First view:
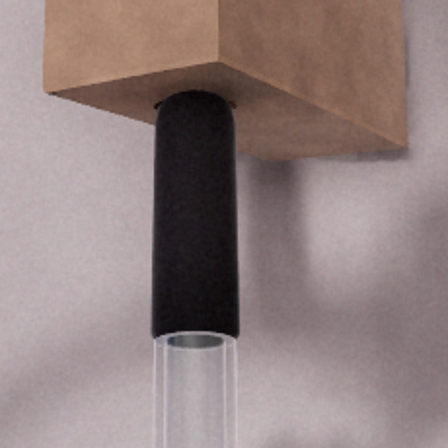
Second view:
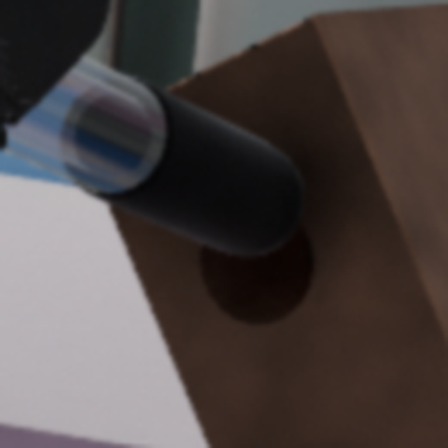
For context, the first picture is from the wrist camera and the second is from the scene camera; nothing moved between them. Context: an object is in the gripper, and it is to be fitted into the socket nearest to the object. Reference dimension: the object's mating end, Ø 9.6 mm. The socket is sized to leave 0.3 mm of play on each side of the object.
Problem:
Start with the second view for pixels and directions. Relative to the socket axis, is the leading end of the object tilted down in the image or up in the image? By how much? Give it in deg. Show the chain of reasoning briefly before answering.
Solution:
Leading end at (258, 203)
30 mm back along its center line: (106, 131)
If it were straight, that would be at (91, 229)
The difference has a component of 93.7 px up in the image
At about 13.11 px/mm, that's 93.7 / 13.11 = 7.1 mm
Its rear end leans asin(7.1 / 30) = 14° that way, so its leading end points down in the image
Answer: 14° down
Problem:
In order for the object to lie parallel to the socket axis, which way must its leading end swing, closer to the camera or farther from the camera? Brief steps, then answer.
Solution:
Leading end at (258, 203)
30 mm back along its center line: (106, 131)
If it were straight, that would be at (91, 229)
The difference has a component of 24.1 px closer to the camera
At about 11.62 px/mm, that's 24.1 / 11.62 = 2.1 mm
Its rear end leans asin(2.1 / 30) = 4° that way, so its leading end points farther from the camera
Answer: closer
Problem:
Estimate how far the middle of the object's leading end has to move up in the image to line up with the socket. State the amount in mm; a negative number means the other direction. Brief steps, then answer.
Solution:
Leading end at (258, 203), socket at (256, 262)
Gap along the axis ≈ 1.1 mm
Pushed straight in, it lands at (263, 203)
Its miss has a component of 57.3 px up in the image
Scale that way ≈ 12.21 px/mm
Offset = 57.3 / 12.21 = 4.7 mm
Answer: -4.7
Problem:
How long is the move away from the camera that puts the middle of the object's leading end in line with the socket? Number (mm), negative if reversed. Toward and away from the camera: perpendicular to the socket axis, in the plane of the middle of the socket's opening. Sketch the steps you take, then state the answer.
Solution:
The second view: leading end at (258, 203), socket at (256, 262)
The first view: leading end at (195, 105), socket at (195, 106)
Let g be the gap along the axis, d the offset away from the second view's camera, and s the offset downward in the second view
s ≈ -4.7 mm
In the second view it looks -0.9 mm out along the axis: 0.43 g + 0.9 d + 0.01 s = -0.9
In the first view it looks -0.1 mm out along the axis: 0.97 g + 0.07 d + 0.22 s = -0.1
Solving: g = 1.1 mm, d = -1.5 mm
Answer: 1.5
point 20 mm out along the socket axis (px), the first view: (196, 267)
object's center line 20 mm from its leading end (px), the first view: (195, 265)
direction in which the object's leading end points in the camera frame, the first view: [-0.01, -0.95, 0.30]
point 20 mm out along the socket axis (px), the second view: (148, 281)
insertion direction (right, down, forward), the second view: [0.43, -0.14, 0.89]
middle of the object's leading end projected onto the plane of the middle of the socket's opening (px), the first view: (195, 97)
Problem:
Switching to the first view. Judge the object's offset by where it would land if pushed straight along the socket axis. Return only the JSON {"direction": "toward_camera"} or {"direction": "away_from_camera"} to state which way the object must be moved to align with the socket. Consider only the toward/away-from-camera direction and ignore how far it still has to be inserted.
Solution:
{"direction": "away_from_camera"}
